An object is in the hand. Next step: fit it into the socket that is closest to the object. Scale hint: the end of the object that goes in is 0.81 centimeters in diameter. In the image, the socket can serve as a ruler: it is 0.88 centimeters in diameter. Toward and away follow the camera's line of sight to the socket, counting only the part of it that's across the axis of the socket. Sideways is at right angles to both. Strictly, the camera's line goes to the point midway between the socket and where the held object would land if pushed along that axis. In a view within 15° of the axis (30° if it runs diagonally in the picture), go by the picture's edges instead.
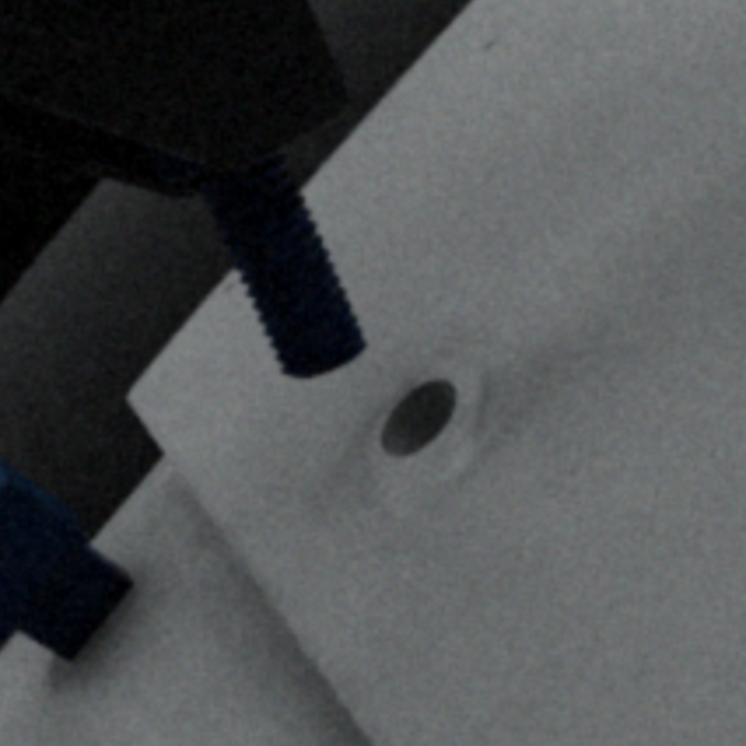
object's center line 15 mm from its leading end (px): (257, 206)
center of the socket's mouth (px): (417, 417)
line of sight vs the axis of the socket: 58.0 degrees
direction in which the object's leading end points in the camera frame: [0.42, 0.83, 0.37]
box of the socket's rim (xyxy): [381, 380, 454, 455]
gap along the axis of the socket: 11.1 mm
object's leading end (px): (325, 359)
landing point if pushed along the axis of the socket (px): (401, 431)
